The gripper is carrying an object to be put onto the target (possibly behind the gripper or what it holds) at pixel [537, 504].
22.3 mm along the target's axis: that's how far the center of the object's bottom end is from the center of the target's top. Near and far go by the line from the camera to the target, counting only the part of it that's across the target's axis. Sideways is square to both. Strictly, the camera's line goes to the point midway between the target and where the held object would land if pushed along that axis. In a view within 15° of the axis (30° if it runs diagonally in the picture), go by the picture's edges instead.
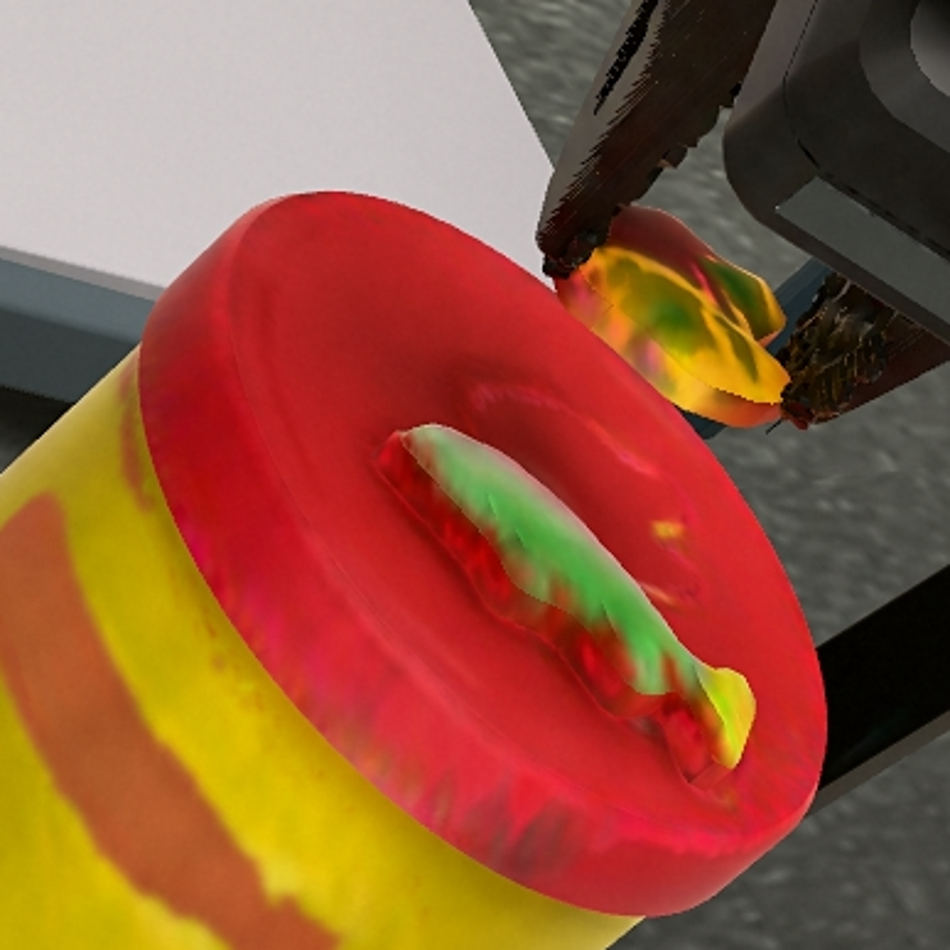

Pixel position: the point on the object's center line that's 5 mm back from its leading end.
x=693, y=295
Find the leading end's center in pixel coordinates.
x=663, y=325
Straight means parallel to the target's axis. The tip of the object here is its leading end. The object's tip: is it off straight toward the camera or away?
Away, by 2.7°.
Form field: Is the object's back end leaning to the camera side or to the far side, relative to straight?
The back end leans 2.7° to the camera side.
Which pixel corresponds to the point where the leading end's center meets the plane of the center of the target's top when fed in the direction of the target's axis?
x=523, y=452
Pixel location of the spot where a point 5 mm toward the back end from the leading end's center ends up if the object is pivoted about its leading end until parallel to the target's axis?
x=695, y=296
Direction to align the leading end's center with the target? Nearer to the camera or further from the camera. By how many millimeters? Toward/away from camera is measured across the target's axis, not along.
5.7 mm nearer
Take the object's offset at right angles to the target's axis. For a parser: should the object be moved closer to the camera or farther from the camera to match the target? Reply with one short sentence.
It should be moved closer to the camera.
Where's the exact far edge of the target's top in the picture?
x=662, y=388
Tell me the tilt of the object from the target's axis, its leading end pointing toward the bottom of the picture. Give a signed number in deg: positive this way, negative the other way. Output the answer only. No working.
3.1
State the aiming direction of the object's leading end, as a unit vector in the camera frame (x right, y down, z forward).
[-0.62, 0.63, 0.46]
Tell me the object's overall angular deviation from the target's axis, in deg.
4.1
